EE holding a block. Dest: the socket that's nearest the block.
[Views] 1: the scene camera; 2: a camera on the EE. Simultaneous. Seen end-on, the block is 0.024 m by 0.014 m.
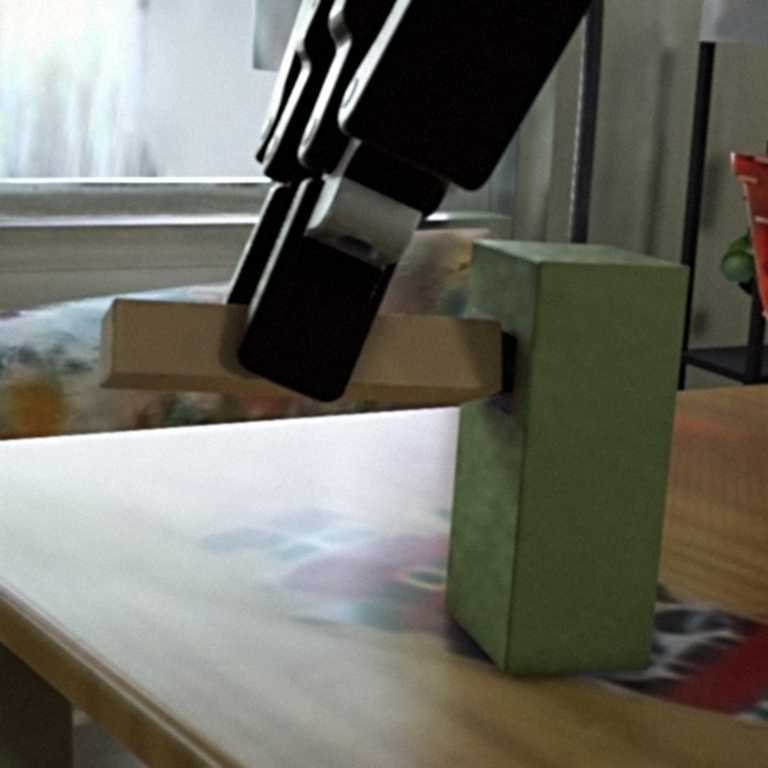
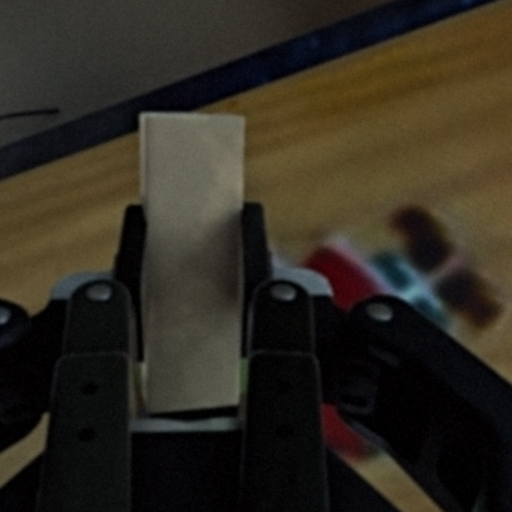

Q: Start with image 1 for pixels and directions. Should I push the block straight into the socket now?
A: No. Roll the block 17.9° clockwise, as seen from its back end. Then guide it straight in.
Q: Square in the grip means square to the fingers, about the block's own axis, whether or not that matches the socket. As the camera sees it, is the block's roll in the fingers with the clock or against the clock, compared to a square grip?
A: against the clock
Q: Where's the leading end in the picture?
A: (482, 363)
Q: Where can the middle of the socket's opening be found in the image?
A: (493, 365)
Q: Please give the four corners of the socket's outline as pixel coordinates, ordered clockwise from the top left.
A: (476, 318), (518, 337), (511, 417), (470, 391)
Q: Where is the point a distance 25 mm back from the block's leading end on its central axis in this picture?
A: (362, 357)
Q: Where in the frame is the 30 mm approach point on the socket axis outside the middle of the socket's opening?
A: (349, 362)
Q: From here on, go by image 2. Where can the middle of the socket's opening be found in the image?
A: (190, 405)
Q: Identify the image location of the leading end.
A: (189, 397)
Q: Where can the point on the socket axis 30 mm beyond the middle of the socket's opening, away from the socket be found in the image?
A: (190, 297)
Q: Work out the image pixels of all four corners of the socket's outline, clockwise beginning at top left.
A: (149, 392), (240, 395), (236, 421), (136, 417)
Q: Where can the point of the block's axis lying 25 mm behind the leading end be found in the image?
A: (190, 308)
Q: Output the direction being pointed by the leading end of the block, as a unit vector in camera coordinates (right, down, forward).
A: [-0.02, 0.99, 0.17]
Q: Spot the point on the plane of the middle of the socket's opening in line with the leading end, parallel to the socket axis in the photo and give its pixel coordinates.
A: (189, 406)
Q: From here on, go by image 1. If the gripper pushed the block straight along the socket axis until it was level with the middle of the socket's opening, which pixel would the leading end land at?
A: (493, 364)
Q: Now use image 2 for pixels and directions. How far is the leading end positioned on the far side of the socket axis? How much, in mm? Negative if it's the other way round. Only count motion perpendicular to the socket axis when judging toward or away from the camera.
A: -0.4
